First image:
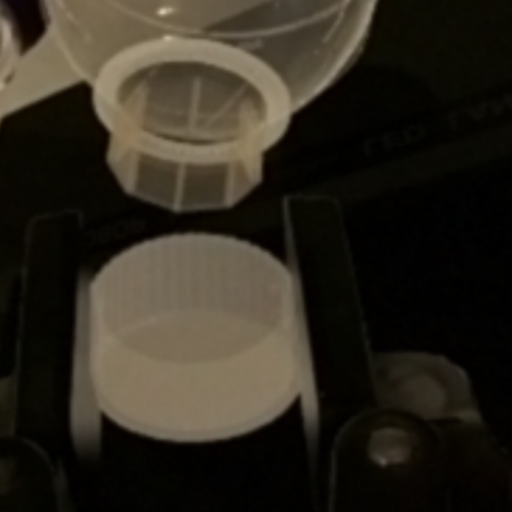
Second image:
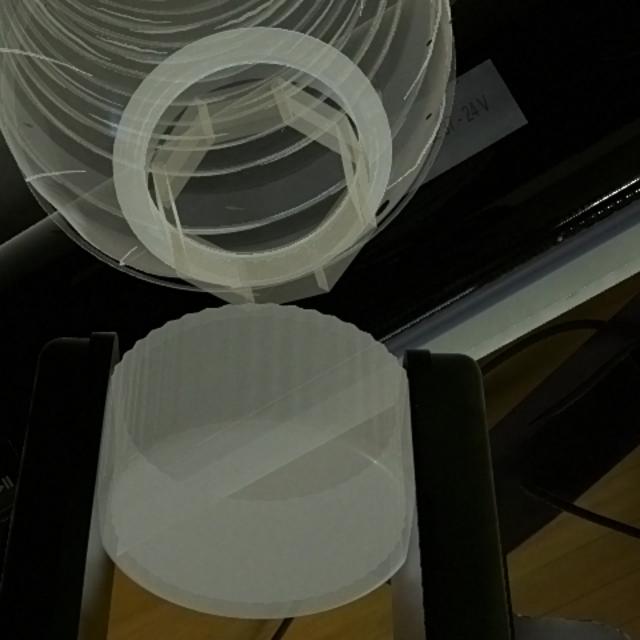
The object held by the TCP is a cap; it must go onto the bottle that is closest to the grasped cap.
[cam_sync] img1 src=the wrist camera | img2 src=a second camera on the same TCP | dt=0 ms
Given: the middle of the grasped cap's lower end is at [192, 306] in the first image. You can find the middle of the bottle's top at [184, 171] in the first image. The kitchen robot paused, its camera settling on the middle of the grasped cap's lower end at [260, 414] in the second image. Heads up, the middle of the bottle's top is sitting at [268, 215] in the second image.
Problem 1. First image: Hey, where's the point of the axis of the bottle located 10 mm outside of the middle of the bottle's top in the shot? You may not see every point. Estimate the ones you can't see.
[177, 226]
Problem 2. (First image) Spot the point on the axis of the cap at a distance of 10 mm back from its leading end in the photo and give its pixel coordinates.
[195, 363]
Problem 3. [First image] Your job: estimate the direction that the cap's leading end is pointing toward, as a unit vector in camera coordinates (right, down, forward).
[-0.07, -0.69, 0.72]
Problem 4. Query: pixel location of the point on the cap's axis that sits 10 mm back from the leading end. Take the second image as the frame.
[258, 499]
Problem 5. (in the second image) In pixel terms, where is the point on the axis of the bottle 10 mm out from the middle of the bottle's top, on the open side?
[281, 261]
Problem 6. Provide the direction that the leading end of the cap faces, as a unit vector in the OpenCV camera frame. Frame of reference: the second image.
[0.02, -0.70, 0.71]
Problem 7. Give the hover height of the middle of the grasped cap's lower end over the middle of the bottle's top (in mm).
26.9 mm
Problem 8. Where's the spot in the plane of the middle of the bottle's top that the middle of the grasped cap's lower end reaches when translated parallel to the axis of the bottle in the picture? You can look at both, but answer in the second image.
[227, 272]
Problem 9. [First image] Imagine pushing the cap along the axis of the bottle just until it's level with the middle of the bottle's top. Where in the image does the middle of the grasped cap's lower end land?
[209, 147]
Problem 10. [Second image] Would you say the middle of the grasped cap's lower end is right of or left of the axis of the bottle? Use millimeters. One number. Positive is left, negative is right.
5.8
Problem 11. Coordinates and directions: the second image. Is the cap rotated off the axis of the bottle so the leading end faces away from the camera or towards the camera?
towards
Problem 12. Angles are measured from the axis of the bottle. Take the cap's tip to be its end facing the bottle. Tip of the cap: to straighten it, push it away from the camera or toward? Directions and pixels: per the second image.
Away
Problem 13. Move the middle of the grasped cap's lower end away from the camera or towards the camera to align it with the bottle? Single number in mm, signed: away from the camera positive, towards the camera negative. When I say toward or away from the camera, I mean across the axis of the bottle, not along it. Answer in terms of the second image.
-5.5
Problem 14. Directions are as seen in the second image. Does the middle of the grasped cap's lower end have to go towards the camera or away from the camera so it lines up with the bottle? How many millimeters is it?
towards, 5.5 mm
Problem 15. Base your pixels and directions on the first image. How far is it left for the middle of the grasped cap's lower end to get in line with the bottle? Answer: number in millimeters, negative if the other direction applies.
3.4
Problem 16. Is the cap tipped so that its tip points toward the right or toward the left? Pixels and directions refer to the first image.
Its tip points toward the left.
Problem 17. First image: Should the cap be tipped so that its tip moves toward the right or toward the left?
Its tip should move toward the right.
